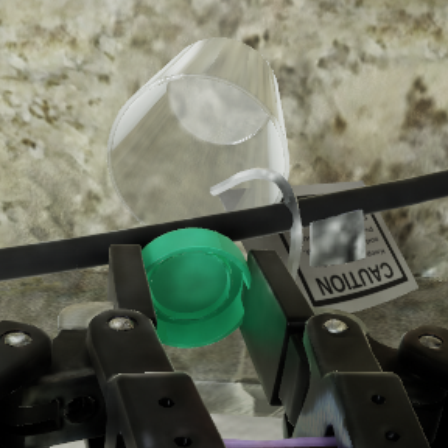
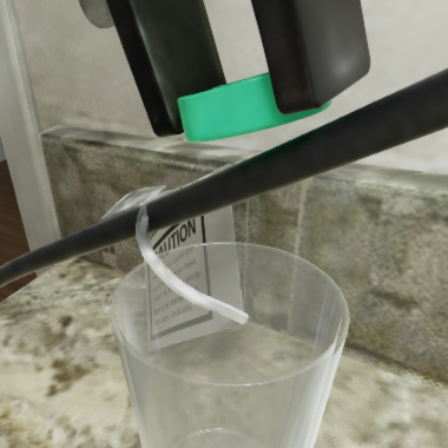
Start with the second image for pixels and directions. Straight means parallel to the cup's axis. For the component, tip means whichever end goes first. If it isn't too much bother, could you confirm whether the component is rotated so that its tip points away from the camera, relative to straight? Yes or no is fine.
No
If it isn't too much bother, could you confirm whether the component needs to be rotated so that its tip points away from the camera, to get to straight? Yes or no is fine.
Yes
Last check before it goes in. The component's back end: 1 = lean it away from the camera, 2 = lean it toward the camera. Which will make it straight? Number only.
2
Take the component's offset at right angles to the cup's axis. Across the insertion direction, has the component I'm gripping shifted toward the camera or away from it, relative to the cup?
It has shifted away from the camera.
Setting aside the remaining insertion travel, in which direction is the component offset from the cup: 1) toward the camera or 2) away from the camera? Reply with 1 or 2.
2
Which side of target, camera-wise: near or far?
Far.
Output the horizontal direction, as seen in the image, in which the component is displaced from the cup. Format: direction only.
right
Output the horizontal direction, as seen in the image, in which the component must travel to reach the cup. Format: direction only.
left
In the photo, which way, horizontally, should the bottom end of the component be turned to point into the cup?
Left
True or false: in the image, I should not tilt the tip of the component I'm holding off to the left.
False
